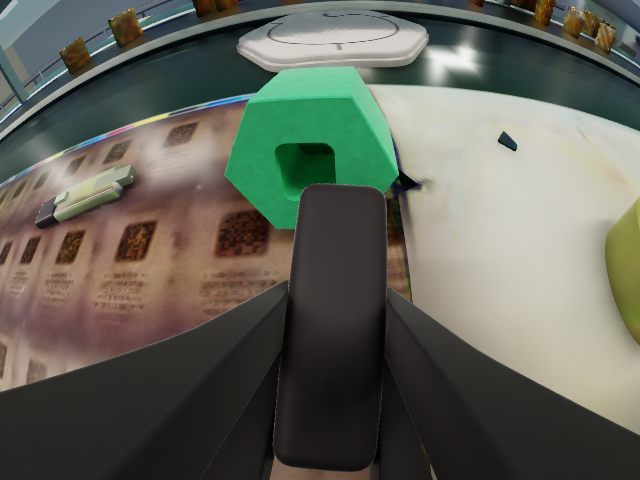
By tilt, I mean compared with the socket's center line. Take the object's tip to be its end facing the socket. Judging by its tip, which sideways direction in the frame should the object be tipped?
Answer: Right
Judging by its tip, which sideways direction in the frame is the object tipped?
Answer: Left
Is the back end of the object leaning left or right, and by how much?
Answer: Right, 5°
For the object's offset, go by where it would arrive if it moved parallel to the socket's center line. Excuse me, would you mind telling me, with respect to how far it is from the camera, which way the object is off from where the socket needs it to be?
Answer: Too near the camera
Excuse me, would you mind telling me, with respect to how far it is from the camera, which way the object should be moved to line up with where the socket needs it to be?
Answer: Farther from the camera
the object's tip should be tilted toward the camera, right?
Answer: no
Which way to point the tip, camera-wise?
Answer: Away from the camera.
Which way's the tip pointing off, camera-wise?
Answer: Toward the camera.
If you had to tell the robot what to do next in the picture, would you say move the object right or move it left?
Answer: I'd say move it left.
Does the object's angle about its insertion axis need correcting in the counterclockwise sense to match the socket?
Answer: Yes.
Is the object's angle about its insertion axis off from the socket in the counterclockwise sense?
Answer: No.
